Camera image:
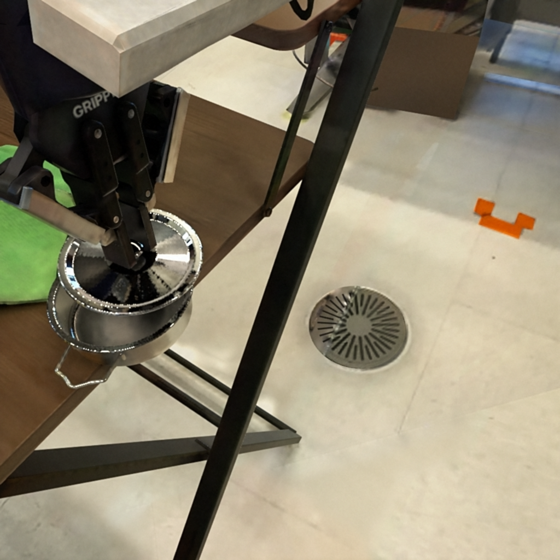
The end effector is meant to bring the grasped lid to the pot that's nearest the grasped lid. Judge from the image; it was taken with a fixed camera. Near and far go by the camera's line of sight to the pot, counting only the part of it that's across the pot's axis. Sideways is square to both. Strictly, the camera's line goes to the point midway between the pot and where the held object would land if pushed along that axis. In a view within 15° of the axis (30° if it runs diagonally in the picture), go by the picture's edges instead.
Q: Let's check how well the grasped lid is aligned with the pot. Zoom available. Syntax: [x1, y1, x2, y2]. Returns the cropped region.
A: [0, 170, 320, 490]
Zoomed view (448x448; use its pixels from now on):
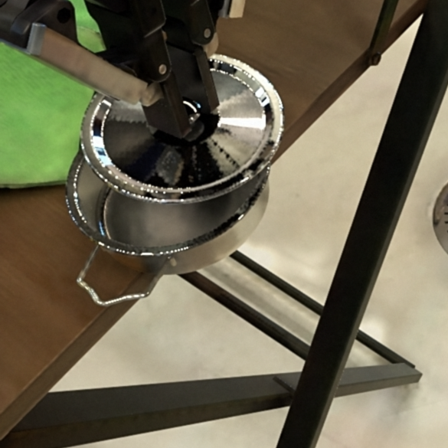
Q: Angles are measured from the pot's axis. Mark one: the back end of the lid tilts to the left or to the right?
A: right
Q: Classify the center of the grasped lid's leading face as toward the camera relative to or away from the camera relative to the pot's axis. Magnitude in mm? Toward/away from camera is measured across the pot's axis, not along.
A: away, 17.7 mm
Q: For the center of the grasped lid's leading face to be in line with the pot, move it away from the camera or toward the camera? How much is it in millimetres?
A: toward, 17.7 mm
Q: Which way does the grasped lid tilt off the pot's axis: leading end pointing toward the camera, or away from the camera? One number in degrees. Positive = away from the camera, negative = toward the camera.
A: 3
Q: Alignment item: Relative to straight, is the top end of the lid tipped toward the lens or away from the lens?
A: The top end is tipped 3° toward the lens.
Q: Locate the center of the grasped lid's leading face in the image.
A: [185, 124]
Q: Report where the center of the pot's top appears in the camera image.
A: [169, 166]
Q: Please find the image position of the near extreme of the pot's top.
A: [199, 244]
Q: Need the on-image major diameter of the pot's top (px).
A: 212 px
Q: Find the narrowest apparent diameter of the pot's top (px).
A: 154 px
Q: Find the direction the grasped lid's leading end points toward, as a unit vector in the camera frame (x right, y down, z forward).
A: [-0.08, 0.61, 0.78]
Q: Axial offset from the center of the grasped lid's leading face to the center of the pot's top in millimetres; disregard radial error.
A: 5.2 mm
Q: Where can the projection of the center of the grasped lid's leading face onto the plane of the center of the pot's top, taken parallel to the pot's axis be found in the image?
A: [187, 131]
